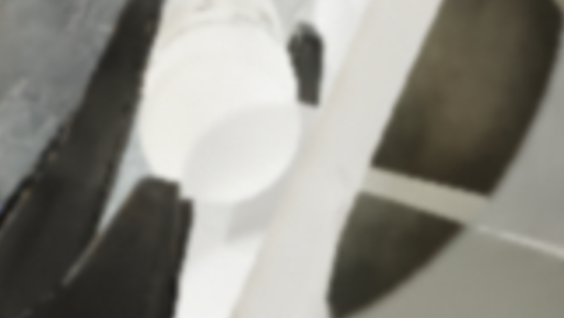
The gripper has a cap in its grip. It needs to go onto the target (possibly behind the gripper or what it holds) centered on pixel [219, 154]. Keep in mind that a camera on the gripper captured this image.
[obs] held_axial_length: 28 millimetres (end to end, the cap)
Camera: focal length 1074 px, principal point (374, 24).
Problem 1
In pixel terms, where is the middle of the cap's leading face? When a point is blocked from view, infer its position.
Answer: (277, 184)
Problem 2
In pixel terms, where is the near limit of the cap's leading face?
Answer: (281, 100)
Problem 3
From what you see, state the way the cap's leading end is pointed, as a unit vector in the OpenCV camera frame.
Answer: [-0.09, -0.42, 0.90]
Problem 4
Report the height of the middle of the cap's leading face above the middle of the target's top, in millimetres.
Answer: 11.9 mm
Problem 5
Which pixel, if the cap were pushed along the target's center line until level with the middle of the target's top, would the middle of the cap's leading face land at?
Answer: (276, 142)
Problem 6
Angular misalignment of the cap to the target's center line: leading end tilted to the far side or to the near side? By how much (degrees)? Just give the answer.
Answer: near side, 3.6°
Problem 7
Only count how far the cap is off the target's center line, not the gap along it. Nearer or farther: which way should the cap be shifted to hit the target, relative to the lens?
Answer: Farther
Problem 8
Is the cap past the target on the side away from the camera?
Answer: No
